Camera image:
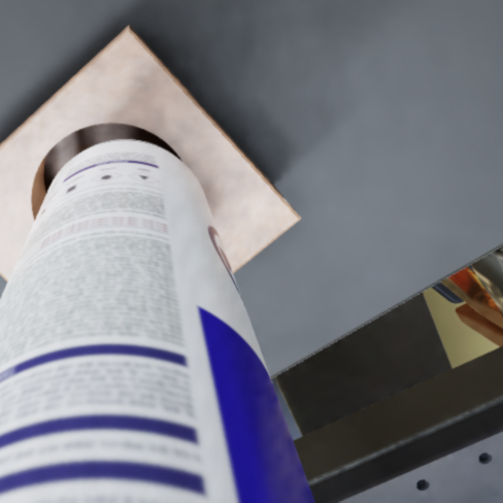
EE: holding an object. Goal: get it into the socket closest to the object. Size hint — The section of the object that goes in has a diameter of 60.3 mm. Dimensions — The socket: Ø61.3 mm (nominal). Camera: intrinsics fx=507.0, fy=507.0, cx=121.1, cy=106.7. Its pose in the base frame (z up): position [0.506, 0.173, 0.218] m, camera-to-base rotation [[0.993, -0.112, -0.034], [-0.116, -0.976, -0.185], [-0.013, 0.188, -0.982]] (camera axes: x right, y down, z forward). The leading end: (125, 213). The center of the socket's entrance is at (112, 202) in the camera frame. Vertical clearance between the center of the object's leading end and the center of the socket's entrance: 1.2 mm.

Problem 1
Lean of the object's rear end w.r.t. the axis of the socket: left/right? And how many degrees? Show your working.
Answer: Leading end at (125, 213)
50 mm back along its center line: (123, 287)
If it were straight, that would be at (125, 283)
The difference has a component of 1.8 px left
At about 3.58 px/mm, that's 1.8 / 3.58 = 0.5 mm
Its rear end leans asin(0.5 / 50) = 1° that way, so its leading end points right
Answer: left, 1°
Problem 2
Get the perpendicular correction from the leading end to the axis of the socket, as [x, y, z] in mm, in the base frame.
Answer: [-4.7, 4.4, 0.0]
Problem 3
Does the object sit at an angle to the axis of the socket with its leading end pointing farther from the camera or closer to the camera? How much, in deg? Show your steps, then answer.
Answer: If it were straight, the object would be seen about 23° from end-on
It's seen about 24° from end-on
Its rear end leans 24 - 23 = 1° farther from the camera, so its leading end points closer to the camera
Answer: closer, 1°
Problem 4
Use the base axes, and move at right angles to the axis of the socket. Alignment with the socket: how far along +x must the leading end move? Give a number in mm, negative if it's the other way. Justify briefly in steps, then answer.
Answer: Move right ≈ -5.3 mm, along [0.99, -0.16, 0.00]
Move farther from the camera ≈ -3.6 mm, along [-0.16, -0.99, 0.00]
x: -5.3 × 0.99 + -3.6 × -0.16 = -4.7 mm
Answer: -4.7
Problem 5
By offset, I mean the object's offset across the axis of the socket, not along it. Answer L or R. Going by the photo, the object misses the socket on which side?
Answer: R
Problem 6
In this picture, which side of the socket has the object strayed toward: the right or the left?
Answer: It has strayed toward the right.
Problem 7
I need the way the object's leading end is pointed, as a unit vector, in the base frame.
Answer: [0.01, 0.02, -1.00]
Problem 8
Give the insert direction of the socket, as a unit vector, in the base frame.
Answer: [0.00, 0.00, -1.00]
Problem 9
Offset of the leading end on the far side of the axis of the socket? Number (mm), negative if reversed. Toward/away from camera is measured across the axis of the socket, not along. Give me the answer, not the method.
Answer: 3.6
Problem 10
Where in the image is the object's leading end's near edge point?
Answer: (129, 138)
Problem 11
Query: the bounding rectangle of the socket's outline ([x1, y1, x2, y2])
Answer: [31, 123, 193, 276]
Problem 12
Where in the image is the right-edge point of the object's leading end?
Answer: (203, 217)
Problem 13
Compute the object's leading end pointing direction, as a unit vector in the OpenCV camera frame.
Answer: [0.02, -0.21, 0.98]
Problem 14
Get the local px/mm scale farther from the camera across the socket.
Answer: 2.5
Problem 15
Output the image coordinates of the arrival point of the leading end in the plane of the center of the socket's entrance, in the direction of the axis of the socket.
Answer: (125, 212)
